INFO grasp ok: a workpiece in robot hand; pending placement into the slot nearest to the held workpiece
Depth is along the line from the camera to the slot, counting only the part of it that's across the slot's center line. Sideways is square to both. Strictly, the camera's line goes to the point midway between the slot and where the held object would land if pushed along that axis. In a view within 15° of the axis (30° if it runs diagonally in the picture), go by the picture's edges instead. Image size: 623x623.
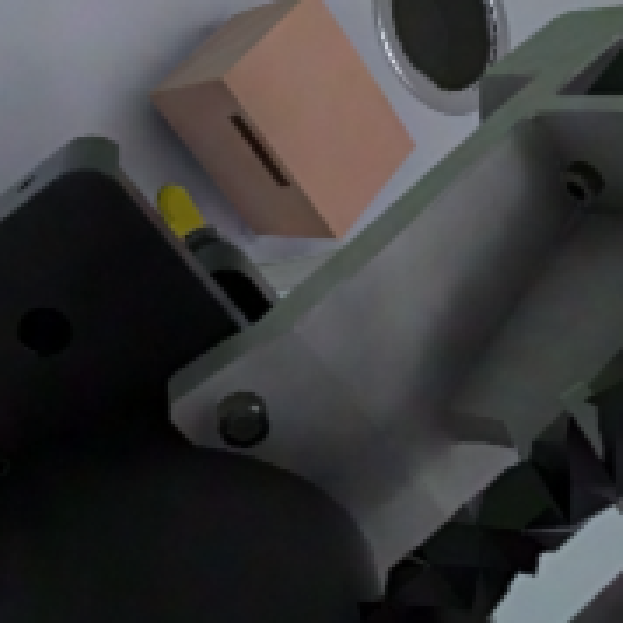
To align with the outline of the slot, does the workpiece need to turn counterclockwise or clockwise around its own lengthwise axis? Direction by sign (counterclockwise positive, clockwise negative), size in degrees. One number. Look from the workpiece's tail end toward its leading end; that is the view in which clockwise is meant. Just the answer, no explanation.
18
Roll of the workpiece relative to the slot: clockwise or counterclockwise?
clockwise
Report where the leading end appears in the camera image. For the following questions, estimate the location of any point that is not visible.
[197, 213]
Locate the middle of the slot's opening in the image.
[260, 151]
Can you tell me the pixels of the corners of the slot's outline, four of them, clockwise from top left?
[227, 115], [238, 113], [292, 186], [279, 186]
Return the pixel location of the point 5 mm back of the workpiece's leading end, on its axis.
[184, 227]
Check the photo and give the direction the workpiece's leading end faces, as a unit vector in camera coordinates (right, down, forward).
[0.63, -0.70, 0.35]
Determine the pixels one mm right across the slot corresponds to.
4.0
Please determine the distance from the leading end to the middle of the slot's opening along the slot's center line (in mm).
23.7
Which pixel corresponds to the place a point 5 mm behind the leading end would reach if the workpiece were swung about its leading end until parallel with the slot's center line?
[184, 227]
